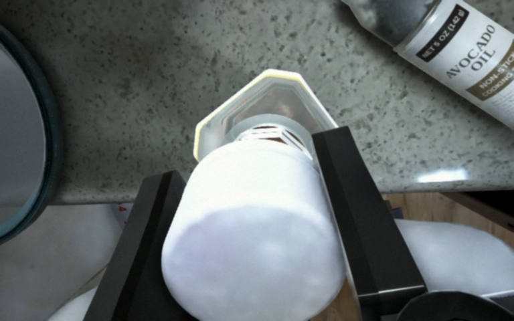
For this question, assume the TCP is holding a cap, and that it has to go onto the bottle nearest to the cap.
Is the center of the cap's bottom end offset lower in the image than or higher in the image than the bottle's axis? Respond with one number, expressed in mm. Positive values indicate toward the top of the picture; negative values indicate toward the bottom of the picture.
-3

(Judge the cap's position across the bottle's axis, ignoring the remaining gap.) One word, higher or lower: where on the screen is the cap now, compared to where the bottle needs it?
lower

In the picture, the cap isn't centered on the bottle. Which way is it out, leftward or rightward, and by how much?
Leftward, 1 mm

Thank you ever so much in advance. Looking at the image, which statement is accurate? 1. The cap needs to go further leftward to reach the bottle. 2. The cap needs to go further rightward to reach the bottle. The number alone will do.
2

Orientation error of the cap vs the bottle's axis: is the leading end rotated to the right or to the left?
Left

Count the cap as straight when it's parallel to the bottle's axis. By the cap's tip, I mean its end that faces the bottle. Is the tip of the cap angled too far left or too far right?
Too far left

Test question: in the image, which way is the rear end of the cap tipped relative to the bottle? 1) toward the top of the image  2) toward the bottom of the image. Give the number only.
2
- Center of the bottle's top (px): (264, 181)
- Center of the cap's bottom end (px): (257, 202)
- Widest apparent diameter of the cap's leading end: 143 px
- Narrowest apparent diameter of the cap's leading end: 120 px
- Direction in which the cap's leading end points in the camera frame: [0.03, -0.40, 0.91]

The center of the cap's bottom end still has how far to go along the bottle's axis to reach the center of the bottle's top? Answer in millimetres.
Hard to tell from nearly end-on: probably 3 to 14 mm. A look from the side would help.
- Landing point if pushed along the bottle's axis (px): (260, 192)
